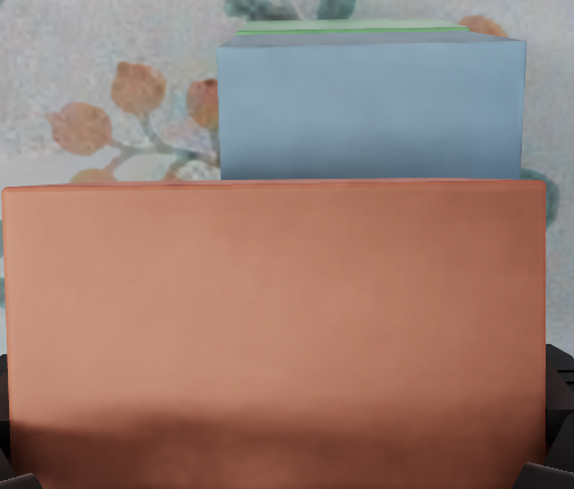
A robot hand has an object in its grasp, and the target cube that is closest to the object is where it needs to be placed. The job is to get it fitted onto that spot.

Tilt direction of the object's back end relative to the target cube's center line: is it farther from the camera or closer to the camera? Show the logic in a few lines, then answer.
Leading end at (278, 349)
50 mm back along its center line: (280, 410)
If it were straight, that would be at (272, 472)
The difference has a component of 58.1 px closer to the camera
At about 5.93 px/mm, that's 58.1 / 5.93 = 9.8 mm
Its back end leans asin(9.8 / 50) = 11° that way, so its leading end points farther from the camera
Answer: Closer
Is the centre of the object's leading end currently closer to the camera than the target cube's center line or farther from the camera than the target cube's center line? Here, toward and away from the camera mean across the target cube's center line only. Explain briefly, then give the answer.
Leading end at (278, 349), target cube at (370, 197)
Gap along the axis ≈ 31.2 mm
Pushed straight on, it lands at (281, 299)
Its miss has a component of 91.0 px farther from the camera
Scale that way ≈ 4.05 px/mm
Offset = 91.0 / 4.05 = 22.5 mm
Answer: Farther
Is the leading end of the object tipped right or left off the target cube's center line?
Left
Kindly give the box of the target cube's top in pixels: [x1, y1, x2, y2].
[213, 39, 529, 342]
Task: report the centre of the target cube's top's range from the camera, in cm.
21.1 cm
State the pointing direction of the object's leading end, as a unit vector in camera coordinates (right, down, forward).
[-0.03, -0.07, 1.00]
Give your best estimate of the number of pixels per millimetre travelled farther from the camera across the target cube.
4.2
